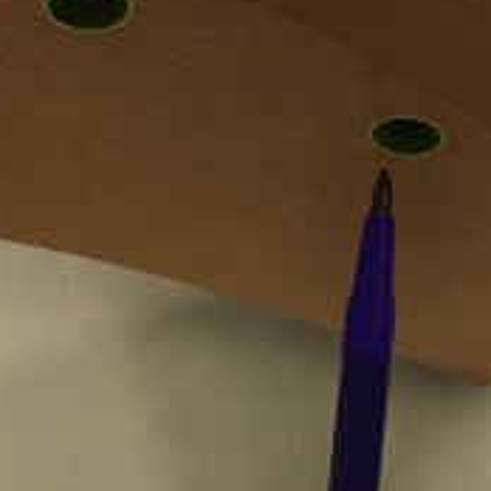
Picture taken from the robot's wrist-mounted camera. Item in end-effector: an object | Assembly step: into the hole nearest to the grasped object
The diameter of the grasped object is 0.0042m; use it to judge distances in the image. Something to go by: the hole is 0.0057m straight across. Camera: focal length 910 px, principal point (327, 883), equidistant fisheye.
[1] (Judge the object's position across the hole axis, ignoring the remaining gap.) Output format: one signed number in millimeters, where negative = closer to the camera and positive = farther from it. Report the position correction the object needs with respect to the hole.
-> -2
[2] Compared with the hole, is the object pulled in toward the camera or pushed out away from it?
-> Pushed out
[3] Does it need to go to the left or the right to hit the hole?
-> right
